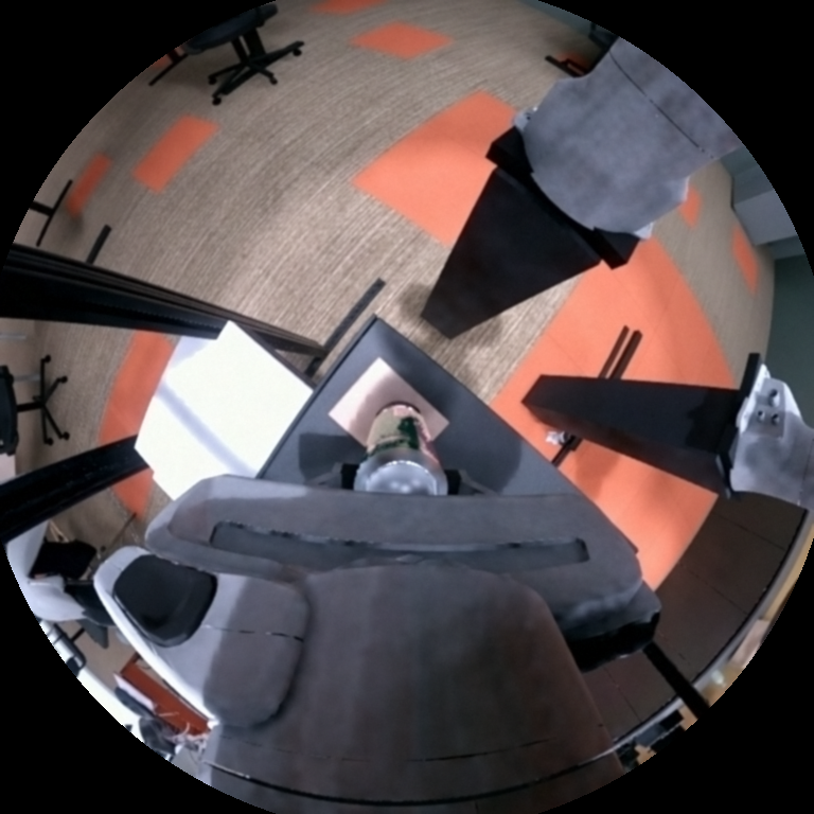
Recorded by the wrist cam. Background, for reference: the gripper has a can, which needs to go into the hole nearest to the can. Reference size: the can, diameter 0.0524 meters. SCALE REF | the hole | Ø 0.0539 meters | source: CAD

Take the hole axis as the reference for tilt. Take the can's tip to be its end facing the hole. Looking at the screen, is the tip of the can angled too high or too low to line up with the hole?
Too high
